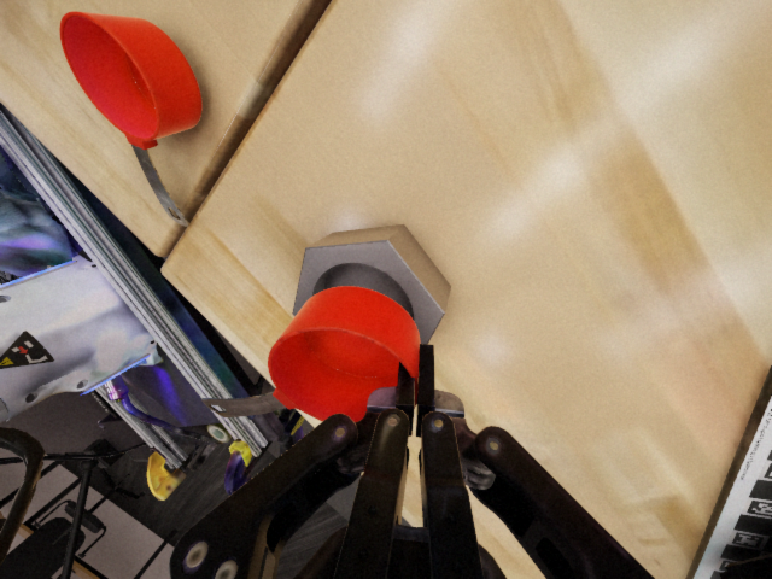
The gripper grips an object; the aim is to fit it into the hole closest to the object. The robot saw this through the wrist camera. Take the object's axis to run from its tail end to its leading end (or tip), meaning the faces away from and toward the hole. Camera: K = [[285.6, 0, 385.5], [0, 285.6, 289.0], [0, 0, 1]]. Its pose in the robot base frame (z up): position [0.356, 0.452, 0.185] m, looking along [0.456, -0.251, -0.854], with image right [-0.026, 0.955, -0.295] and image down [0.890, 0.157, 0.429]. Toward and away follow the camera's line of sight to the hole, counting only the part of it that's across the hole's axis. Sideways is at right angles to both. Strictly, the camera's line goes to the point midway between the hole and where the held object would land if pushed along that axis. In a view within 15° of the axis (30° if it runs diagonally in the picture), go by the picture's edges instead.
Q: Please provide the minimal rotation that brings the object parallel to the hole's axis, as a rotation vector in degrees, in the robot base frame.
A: [8, -7, 0]
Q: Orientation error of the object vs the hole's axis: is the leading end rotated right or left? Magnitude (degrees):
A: left, 11°
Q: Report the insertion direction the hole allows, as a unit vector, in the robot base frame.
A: [0.00, 0.00, -1.00]
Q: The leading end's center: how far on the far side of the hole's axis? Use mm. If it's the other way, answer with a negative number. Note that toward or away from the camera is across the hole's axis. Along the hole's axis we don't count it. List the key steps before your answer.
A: Leading end at (358, 335), hole at (360, 313)
Gap along the axis ≈ 26.6 mm
Pushed straight in, it lands at (374, 312)
Its miss has a component of 9.1 px toward the camera
Scale that way ≈ 1.21 px/mm
Offset = 9.1 / 1.21 = 7.5 mm
So: -7.5
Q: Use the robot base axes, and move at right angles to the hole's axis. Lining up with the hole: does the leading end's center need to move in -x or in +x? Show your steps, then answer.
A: Move right ≈ -6.6 mm, along [0.49, 0.87, 0.00]
Move away from the camera ≈ 7.6 mm, along [0.87, -0.49, 0.00]
x: -6.6 × 0.49 + 7.6 × 0.87 = 3.4 mm
So: +x
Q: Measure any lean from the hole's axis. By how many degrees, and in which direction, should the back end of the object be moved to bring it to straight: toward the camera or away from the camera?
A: 3°, toward the camera
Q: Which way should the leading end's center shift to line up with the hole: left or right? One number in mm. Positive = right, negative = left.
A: -6.6
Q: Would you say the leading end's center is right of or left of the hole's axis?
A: right
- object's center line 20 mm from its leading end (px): (349, 361)
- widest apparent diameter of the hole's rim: 109 px
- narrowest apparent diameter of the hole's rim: 86 px
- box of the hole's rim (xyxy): [312, 262, 413, 358]
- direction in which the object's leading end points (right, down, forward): [0.16, -0.56, 0.81]
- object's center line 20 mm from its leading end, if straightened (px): (344, 357)
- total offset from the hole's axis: 10.0 mm
